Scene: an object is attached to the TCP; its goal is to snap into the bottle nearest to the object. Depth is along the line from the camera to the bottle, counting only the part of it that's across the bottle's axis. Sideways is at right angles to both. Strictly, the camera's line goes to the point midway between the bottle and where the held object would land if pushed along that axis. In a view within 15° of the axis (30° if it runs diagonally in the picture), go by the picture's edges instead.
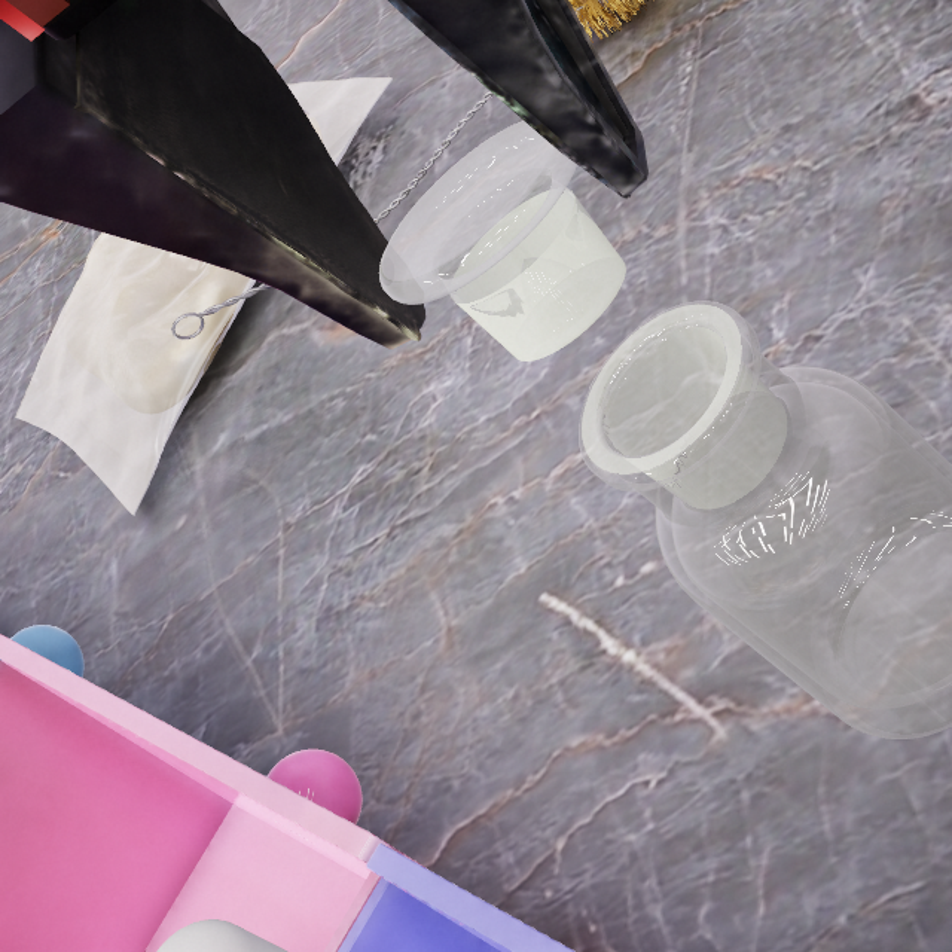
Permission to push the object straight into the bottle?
No. Tilt the object's back end 6° toward the bottom of the picture and 12° toward the viewer, pivoting on its leading end. Move the object 3 mm toward the viewer. Then push it straight in.
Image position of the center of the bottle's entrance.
[660, 387]
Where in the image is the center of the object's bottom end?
[568, 308]
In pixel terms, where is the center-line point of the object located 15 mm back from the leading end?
[507, 240]
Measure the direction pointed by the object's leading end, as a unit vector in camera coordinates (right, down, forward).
[0.64, 0.66, 0.39]
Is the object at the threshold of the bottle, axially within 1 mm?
No
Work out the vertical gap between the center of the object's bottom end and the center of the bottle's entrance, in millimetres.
21
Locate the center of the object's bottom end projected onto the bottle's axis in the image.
[578, 316]
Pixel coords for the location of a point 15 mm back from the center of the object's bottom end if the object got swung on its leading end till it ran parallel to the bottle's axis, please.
[506, 254]
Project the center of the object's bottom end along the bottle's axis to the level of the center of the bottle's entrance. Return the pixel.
[650, 379]
